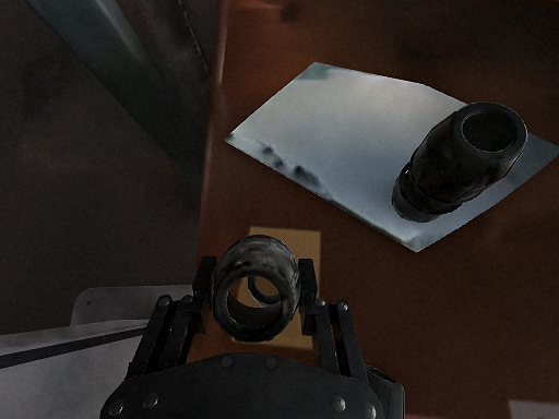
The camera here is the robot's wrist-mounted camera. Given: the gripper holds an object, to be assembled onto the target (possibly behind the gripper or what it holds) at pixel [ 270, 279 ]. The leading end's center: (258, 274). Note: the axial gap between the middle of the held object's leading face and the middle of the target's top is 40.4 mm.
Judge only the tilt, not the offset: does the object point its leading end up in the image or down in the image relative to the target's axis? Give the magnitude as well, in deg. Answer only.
up, 19 degrees

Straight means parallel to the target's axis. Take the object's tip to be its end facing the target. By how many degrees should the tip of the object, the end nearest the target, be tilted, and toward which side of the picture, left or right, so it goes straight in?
9° to the right

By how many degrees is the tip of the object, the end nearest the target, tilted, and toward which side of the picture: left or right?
9° to the left

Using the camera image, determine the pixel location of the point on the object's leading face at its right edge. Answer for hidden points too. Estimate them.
(298, 272)

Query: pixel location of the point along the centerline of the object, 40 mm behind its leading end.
(254, 298)

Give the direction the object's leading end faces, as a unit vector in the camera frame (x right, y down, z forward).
[-0.02, -0.04, 1.00]

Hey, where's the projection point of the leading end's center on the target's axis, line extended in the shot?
(258, 275)

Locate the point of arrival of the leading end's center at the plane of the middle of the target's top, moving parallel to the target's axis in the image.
(270, 277)
